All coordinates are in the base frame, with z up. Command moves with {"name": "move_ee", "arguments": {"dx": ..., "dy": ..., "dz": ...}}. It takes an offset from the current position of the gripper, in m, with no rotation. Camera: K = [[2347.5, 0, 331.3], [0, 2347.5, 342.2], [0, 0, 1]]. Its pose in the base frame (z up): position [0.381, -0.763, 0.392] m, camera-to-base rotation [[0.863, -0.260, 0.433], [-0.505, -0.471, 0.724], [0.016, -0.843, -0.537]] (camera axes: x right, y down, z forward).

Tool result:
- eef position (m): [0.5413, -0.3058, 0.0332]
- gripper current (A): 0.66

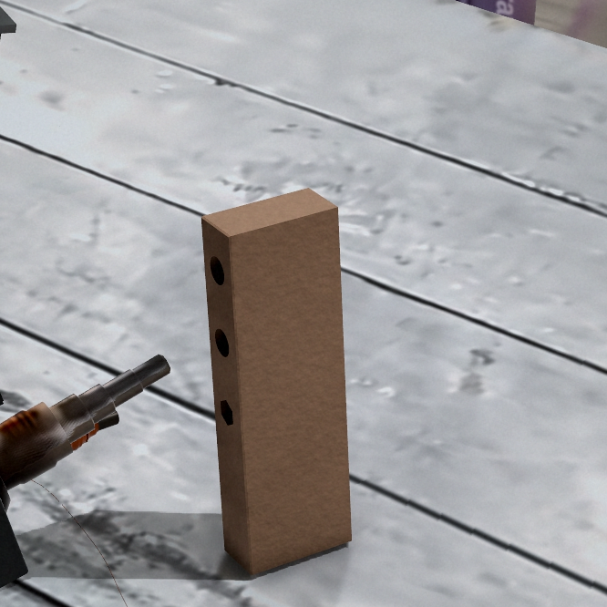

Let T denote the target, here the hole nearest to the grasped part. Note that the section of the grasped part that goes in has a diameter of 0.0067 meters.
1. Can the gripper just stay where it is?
{"name": "move_ee", "arguments": {"dx": 0.0000, "dy": 0.0000, "dz": 0.0000}}
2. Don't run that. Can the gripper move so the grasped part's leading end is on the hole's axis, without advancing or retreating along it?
{"name": "move_ee", "arguments": {"dx": 0.0000, "dy": -0.0034, "dz": 0.0034}}
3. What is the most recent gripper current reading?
0.66 A
